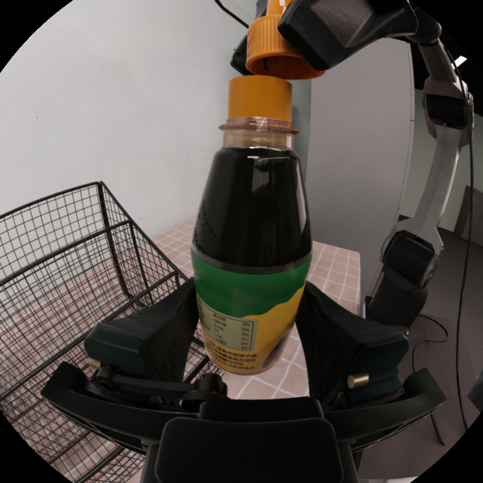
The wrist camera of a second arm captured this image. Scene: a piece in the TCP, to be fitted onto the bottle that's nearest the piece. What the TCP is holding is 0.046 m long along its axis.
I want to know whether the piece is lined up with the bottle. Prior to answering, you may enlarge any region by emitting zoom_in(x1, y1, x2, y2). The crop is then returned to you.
zoom_in(130, 0, 340, 210)
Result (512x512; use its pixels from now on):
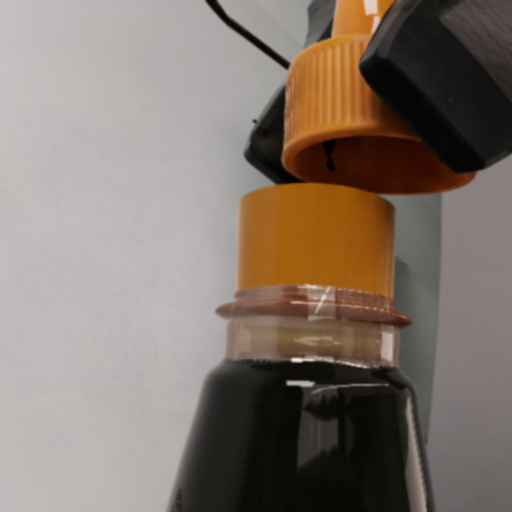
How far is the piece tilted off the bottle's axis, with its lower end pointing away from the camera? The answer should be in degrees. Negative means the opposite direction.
1
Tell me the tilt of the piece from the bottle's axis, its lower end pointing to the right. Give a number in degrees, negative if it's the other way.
1
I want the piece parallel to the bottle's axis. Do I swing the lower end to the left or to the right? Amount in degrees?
left, 1 degree
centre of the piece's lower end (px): [380, 168]
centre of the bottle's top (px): [317, 207]
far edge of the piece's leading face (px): [374, 195]
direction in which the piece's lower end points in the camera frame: [-0.01, 0.88, 0.47]
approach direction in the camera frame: [-0.03, 0.89, 0.46]
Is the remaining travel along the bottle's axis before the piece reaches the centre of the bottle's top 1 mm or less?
no
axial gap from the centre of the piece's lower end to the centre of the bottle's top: 8 mm
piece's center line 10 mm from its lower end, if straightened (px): [380, 119]
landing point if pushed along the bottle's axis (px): [379, 211]
